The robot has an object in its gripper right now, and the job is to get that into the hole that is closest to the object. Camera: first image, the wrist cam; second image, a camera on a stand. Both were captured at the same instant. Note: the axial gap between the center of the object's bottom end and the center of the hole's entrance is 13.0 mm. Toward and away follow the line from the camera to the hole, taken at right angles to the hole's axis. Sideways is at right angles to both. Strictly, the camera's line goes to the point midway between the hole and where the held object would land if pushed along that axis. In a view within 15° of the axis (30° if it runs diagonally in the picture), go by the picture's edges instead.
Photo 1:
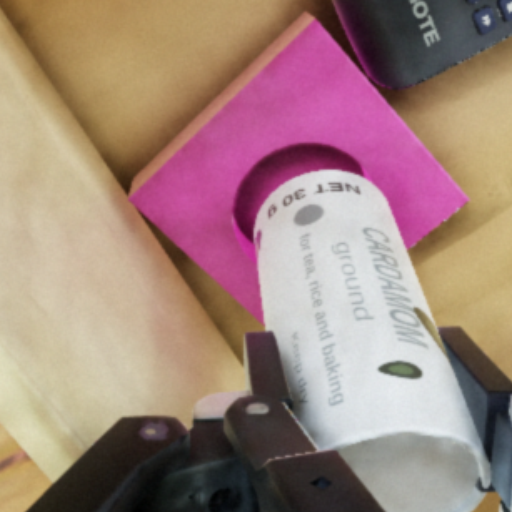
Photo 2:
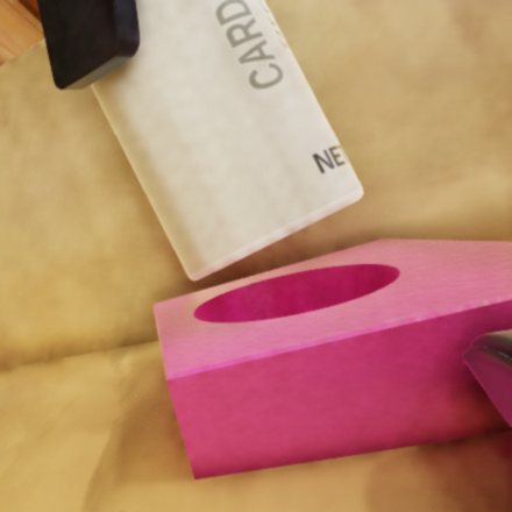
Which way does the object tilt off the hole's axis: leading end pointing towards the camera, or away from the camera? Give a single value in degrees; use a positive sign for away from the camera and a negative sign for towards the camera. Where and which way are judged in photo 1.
-14

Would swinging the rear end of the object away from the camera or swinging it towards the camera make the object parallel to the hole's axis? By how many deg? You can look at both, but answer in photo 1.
14° towards
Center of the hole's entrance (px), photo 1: [304, 213]
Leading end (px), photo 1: [321, 226]
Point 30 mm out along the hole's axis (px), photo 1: [319, 252]
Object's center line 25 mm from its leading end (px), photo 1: [335, 281]
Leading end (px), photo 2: [269, 244]
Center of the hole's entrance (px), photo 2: [284, 292]
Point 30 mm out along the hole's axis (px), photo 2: [258, 171]
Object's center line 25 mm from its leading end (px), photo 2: [222, 151]
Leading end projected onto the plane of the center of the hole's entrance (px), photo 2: [281, 295]
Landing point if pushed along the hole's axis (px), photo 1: [314, 211]
